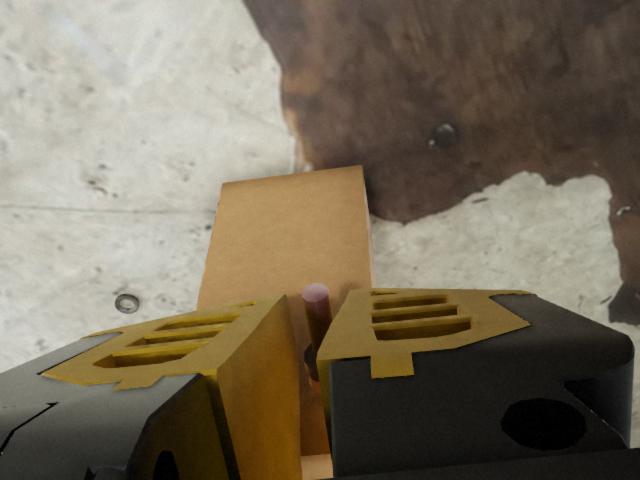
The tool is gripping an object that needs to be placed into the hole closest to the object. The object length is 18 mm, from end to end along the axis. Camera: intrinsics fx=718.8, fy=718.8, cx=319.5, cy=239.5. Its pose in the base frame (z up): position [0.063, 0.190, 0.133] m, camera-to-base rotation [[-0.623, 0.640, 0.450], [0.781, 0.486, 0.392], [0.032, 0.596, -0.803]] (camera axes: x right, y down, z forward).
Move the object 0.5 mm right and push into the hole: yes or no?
No. Tilt the object's rear end 3° away from the camera, pivoting on its leading end. Then make that move, and slide it straight in.
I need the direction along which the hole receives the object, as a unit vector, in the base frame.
[0.68, 0.74, 0.00]
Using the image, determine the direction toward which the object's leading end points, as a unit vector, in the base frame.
[0.68, 0.73, -0.04]
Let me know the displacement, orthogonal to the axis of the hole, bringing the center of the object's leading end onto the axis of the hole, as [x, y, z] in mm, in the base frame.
[-0.4, 0.4, 0.1]
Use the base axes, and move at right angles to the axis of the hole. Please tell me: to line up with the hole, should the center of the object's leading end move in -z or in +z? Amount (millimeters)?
+z, 0.1 mm
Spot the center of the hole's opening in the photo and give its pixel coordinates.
(333, 375)
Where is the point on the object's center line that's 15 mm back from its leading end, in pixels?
(316, 306)
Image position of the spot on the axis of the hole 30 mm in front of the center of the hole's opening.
(306, 245)
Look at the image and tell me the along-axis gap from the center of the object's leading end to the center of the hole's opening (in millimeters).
2.7 mm
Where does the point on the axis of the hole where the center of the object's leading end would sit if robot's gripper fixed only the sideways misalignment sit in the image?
(331, 365)
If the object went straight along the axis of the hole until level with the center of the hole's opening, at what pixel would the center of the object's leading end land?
(330, 375)
